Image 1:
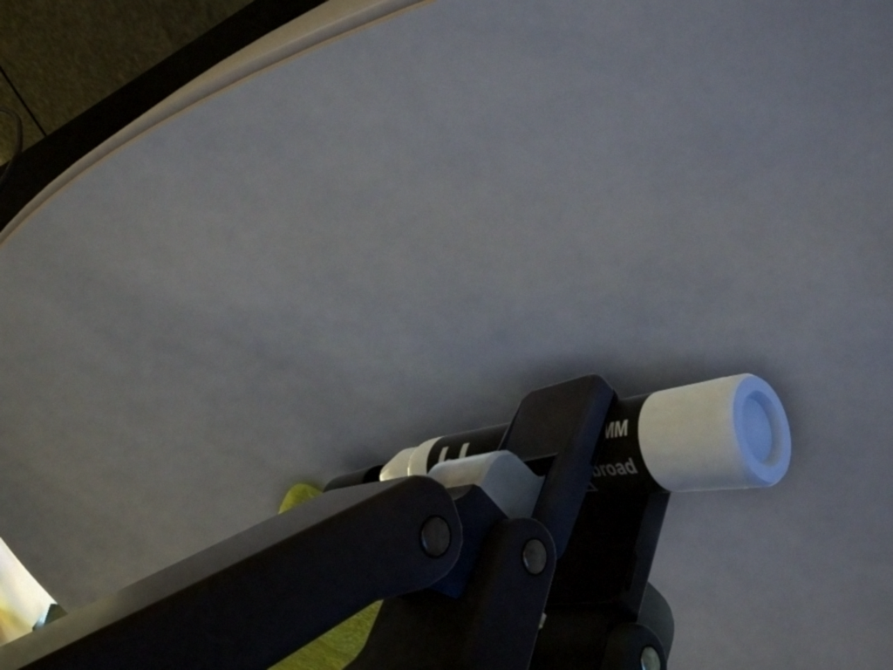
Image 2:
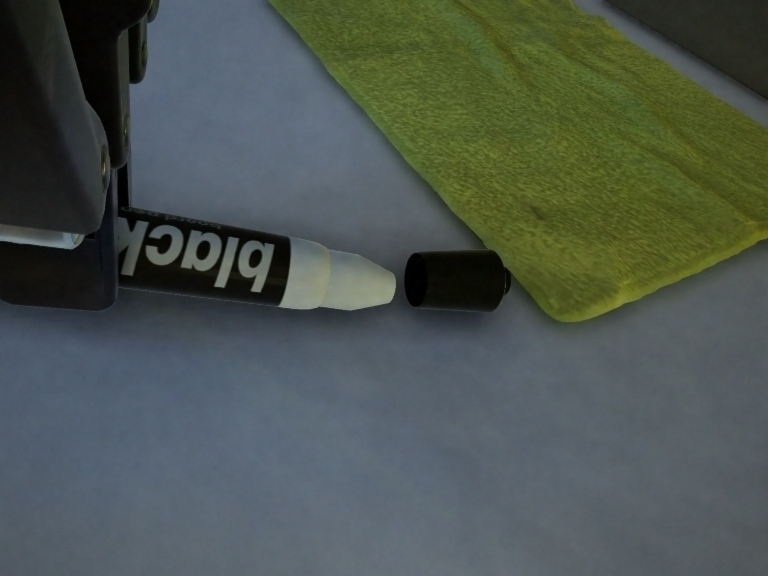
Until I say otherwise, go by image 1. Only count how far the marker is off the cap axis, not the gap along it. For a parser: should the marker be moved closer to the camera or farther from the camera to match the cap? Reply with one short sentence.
It should be moved farther from the camera.
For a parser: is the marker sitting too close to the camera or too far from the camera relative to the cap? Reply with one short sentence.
It is too close to the camera.
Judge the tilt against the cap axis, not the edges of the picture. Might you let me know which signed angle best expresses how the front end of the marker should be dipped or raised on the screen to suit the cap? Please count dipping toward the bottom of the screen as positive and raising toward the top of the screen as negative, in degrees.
+8°
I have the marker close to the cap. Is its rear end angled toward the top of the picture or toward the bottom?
Bottom
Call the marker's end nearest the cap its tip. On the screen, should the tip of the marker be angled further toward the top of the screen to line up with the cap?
No
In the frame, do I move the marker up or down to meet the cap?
down
